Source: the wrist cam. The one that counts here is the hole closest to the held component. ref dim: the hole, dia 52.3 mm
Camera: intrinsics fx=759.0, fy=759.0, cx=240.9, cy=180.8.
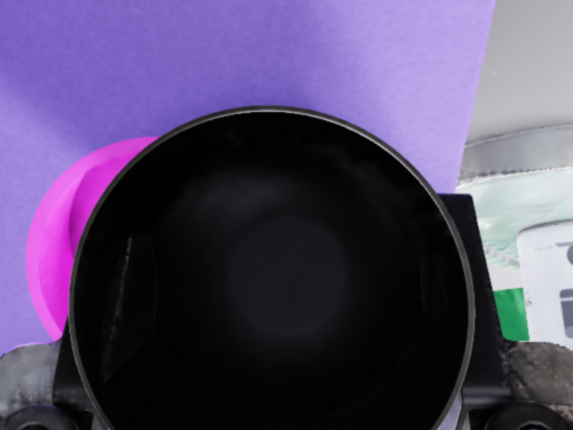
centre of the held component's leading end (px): [287, 270]
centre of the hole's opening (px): [162, 273]
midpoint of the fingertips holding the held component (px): [280, 219]
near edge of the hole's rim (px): [185, 152]
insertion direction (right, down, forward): [0.06, -0.25, 0.97]
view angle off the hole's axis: 23 degrees
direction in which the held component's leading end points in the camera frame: [0.12, 0.02, 0.99]
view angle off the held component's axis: 6 degrees
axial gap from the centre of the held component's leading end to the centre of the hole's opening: 6 mm
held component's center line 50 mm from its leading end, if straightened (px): [288, 407]
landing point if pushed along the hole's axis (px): [287, 259]
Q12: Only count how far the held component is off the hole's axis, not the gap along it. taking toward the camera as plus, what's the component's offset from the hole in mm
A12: +9 mm
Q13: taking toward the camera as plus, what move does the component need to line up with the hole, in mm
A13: -9 mm
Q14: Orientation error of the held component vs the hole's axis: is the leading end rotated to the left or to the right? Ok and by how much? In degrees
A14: right, 7 degrees
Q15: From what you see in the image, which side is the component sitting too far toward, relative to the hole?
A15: The right
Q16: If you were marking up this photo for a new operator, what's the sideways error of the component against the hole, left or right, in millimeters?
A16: Right, 25 mm
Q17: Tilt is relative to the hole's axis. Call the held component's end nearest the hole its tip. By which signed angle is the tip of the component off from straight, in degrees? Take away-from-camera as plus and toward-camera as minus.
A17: +15°
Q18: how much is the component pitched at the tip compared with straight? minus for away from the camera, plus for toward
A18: -15°
